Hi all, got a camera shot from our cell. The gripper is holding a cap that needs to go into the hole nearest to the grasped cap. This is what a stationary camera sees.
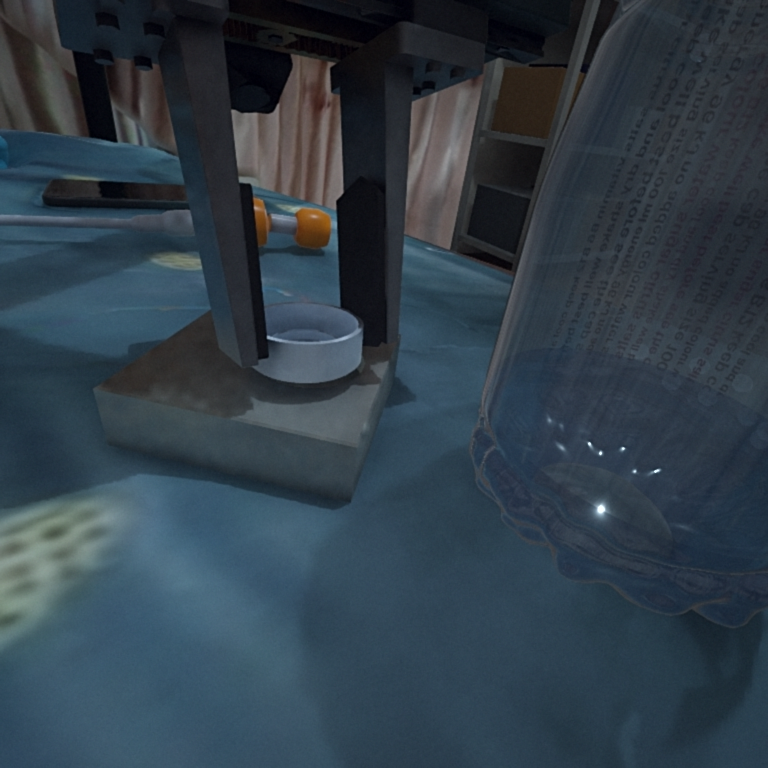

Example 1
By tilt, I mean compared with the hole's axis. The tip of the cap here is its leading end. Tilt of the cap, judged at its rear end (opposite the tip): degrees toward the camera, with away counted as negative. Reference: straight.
-3°

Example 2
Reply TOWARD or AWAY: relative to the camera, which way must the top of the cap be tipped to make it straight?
TOWARD

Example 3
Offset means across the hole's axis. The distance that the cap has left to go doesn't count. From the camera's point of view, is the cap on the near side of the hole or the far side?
The near side.
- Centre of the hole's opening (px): (310, 358)
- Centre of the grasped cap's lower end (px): (305, 357)
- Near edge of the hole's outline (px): (309, 388)
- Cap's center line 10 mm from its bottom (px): (305, 327)
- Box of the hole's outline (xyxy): [253, 334, 364, 387]
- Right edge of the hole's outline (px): (364, 360)
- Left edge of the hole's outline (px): (253, 355)
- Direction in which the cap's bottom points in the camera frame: [-0.09, 0.88, 0.47]
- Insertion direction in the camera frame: [-0.12, 0.84, 0.52]
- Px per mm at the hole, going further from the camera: 1.5
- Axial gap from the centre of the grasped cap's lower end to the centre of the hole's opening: 5 mm
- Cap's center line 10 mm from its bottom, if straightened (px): (306, 328)
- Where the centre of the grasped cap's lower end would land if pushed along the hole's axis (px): (304, 370)
